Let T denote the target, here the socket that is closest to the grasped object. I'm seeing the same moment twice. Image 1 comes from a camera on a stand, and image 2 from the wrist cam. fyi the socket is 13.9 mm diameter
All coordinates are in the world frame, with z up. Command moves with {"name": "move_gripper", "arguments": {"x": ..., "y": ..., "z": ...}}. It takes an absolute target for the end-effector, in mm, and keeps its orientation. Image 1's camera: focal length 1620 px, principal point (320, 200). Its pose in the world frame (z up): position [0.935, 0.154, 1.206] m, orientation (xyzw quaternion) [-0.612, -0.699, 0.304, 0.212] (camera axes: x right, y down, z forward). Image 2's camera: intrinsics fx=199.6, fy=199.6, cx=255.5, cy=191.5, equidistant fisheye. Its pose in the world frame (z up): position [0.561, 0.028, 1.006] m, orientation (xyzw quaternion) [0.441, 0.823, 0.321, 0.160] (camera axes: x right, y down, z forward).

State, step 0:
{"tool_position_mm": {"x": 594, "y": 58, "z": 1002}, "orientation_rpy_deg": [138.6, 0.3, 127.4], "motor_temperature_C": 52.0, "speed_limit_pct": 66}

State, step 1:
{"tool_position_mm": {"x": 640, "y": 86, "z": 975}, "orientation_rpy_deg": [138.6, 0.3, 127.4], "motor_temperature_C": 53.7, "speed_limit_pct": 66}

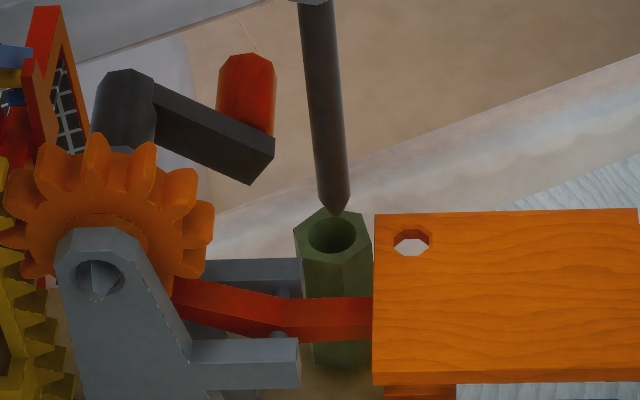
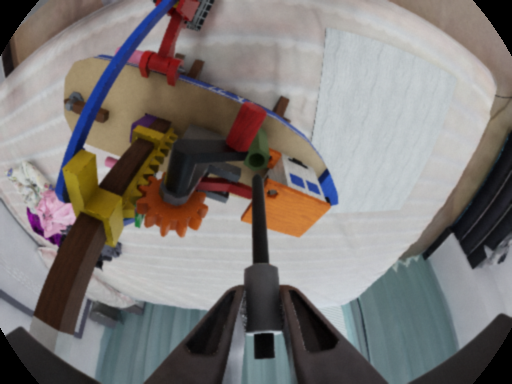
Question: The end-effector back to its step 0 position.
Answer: {"name": "move_gripper", "arguments": {"x": 594, "y": 58, "z": 1002}}

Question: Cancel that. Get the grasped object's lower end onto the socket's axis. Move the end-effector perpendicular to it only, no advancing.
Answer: {"name": "move_gripper", "arguments": {"x": 636, "y": 83, "z": 975}}
